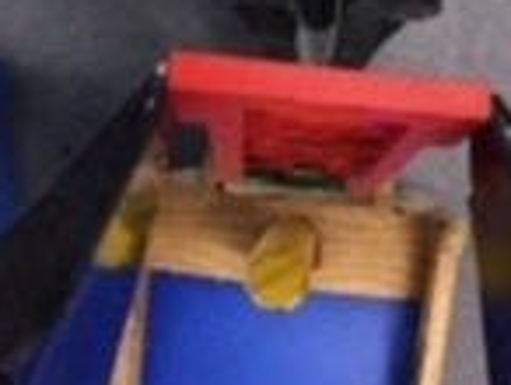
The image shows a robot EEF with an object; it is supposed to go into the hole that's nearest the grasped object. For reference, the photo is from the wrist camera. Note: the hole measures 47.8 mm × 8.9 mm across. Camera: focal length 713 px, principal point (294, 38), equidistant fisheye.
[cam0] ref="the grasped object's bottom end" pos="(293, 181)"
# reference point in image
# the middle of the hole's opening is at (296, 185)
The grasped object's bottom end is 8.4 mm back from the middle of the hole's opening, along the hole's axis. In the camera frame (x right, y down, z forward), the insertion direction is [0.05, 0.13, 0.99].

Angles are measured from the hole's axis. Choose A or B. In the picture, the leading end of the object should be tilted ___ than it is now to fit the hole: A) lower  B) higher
B
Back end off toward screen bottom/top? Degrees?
Toward screen top, 13°
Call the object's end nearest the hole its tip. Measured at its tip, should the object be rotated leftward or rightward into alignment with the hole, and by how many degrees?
Rightward, 7°
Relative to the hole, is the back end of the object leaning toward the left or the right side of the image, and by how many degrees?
Toward the right side, 7 degrees
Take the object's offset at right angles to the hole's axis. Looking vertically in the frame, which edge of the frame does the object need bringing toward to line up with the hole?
The bottom edge
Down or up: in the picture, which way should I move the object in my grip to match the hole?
down
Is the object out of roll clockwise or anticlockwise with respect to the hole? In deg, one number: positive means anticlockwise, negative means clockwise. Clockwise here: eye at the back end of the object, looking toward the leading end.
1
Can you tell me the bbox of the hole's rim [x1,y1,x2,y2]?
[218, 162, 373, 208]
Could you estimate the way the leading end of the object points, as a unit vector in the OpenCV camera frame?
[-0.07, 0.36, 0.93]
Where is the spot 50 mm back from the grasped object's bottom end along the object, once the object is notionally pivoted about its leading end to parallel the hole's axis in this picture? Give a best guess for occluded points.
(283, 195)
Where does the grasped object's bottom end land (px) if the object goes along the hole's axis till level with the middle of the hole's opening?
(295, 179)
